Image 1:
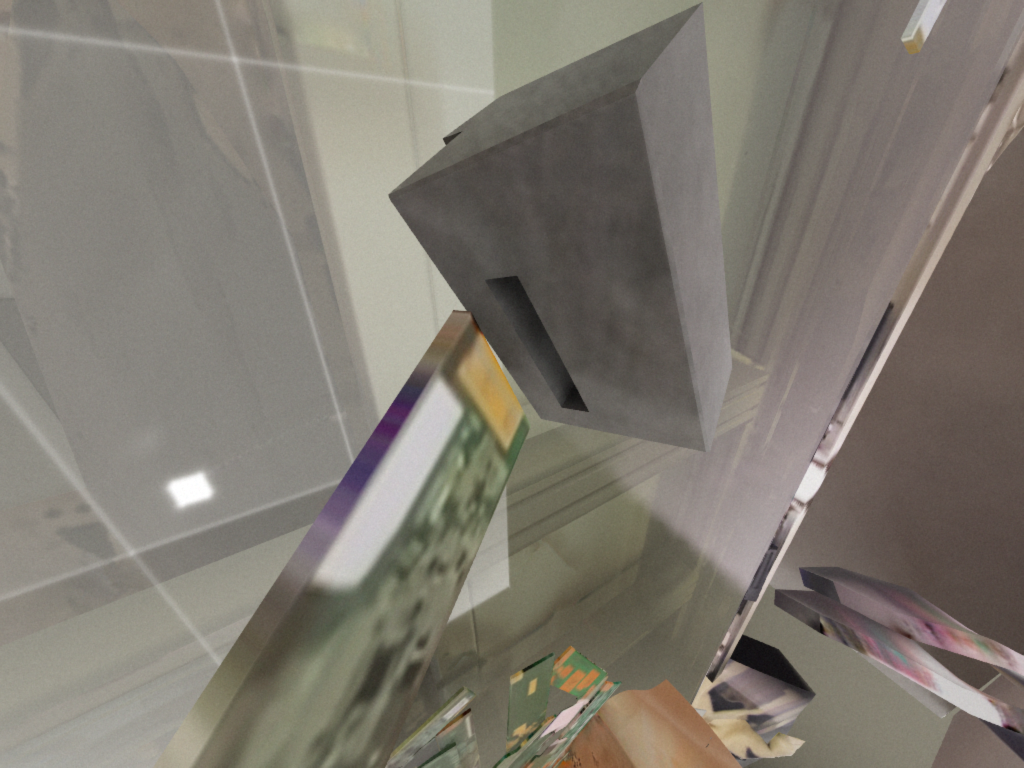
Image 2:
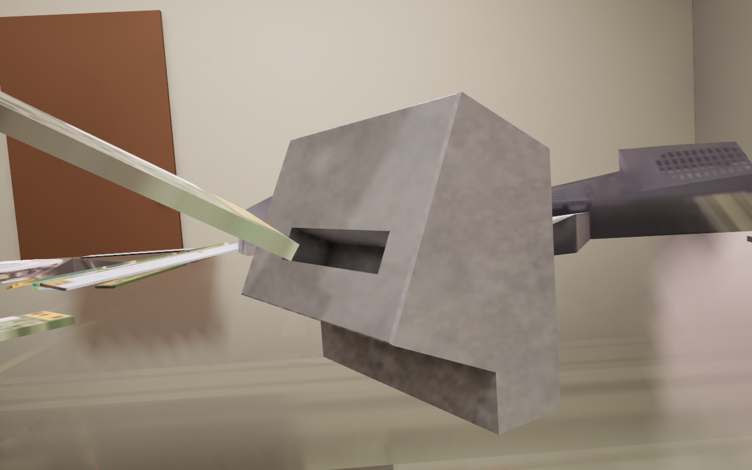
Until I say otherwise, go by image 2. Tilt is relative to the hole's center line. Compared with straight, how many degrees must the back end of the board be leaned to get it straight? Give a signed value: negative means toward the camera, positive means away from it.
+2°
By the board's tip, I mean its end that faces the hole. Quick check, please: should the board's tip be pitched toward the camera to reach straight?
Yes
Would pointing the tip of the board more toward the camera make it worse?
No
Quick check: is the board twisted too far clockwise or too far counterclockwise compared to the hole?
clockwise
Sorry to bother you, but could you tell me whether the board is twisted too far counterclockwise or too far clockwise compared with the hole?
Clockwise
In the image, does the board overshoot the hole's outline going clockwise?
Yes.
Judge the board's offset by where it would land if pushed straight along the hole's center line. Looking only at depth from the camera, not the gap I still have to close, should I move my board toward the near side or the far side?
Toward the near side.
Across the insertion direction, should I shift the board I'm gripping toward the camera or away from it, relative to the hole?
I should shift it toward the camera.
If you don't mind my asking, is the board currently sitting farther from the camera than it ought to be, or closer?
farther
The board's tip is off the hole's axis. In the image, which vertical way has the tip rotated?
Down
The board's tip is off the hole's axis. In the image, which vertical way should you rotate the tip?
Up
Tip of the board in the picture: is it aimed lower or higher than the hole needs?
lower
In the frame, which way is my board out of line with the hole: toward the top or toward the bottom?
bottom
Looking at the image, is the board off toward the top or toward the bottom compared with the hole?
It's off toward the bottom of the image.
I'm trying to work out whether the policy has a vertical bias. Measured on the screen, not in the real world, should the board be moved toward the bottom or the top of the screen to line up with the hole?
Top
